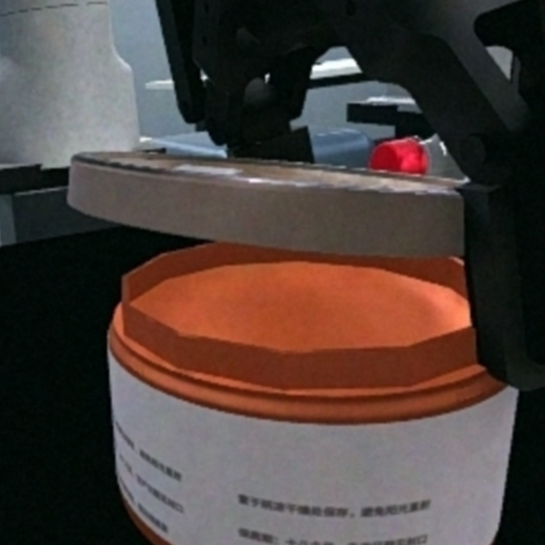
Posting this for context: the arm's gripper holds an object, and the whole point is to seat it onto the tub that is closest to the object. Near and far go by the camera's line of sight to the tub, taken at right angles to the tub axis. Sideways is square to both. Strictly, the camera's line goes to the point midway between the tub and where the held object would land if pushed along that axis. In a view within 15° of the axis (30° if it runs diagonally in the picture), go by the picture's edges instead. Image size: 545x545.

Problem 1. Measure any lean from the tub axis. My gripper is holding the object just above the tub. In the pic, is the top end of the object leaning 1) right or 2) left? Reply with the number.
1
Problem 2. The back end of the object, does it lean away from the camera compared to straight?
Yes
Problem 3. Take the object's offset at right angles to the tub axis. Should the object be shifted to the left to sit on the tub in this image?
No
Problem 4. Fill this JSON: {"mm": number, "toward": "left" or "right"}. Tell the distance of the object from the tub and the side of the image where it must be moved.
{"mm": 7.3, "toward": "right"}
